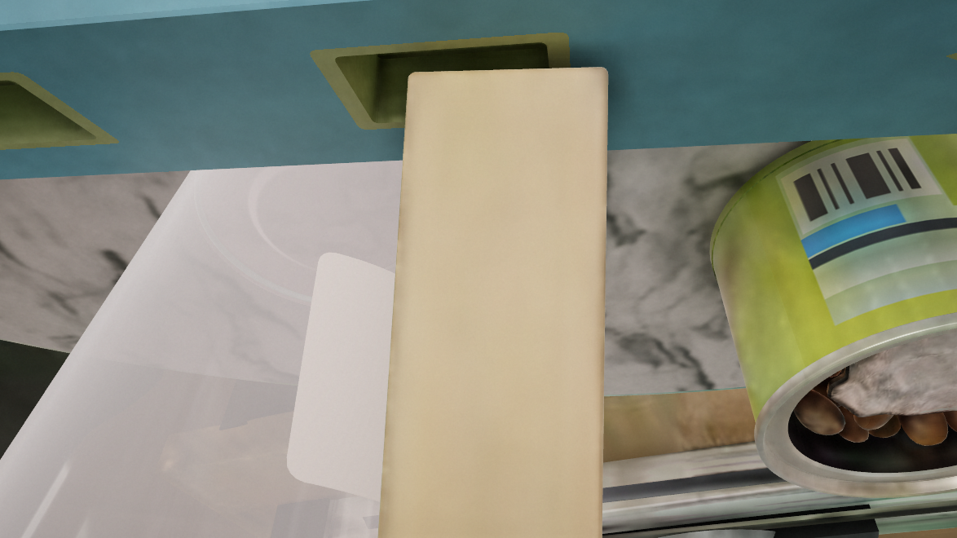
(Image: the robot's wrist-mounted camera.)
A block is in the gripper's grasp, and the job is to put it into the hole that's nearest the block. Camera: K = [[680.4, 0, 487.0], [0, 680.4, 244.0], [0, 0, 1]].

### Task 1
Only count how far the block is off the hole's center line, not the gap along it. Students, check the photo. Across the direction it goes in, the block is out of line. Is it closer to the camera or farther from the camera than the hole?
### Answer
Closer
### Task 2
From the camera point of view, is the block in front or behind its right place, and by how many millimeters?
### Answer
In front, 2.5 mm
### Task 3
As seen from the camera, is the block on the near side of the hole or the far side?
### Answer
near
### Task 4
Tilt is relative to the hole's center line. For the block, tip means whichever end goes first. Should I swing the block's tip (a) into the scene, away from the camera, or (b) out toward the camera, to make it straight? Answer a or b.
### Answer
a
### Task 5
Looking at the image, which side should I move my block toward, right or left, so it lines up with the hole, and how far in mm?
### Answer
Left, 8.4 mm
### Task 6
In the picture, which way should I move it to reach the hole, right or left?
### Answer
left
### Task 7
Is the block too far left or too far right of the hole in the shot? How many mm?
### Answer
Right, 8.4 mm
